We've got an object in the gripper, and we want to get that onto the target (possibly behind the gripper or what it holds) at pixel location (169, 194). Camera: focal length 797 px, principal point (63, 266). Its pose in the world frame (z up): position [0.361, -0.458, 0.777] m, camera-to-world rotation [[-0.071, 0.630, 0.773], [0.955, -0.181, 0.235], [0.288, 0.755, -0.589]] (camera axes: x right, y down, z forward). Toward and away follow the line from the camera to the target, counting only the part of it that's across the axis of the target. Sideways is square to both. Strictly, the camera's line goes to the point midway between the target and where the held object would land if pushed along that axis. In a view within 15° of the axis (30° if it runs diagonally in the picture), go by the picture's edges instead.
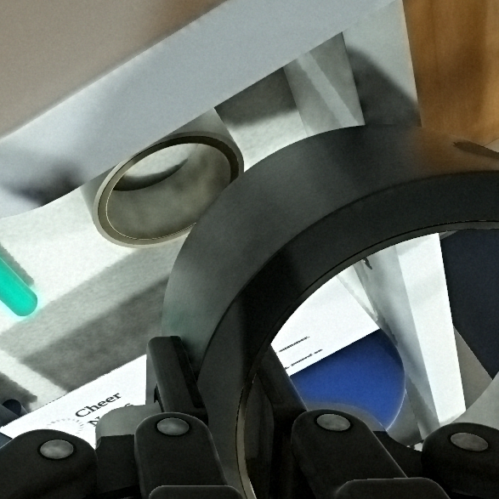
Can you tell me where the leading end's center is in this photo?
(359, 320)
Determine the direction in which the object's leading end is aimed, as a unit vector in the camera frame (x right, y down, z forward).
[0.00, -0.34, 0.94]
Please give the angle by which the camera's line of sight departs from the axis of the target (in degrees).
52
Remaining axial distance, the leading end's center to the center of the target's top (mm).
63.0 mm
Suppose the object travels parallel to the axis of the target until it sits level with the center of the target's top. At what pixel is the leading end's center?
(250, 148)
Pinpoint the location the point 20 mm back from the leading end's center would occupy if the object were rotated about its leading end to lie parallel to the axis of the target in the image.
(403, 389)
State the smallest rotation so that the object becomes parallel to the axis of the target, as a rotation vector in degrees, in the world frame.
[-18, 31, 0]
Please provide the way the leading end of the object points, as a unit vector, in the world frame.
[0.51, 0.29, -0.81]
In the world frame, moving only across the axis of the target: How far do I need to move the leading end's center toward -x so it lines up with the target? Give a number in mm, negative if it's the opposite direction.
-13.9
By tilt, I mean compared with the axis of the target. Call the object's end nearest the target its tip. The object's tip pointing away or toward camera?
away
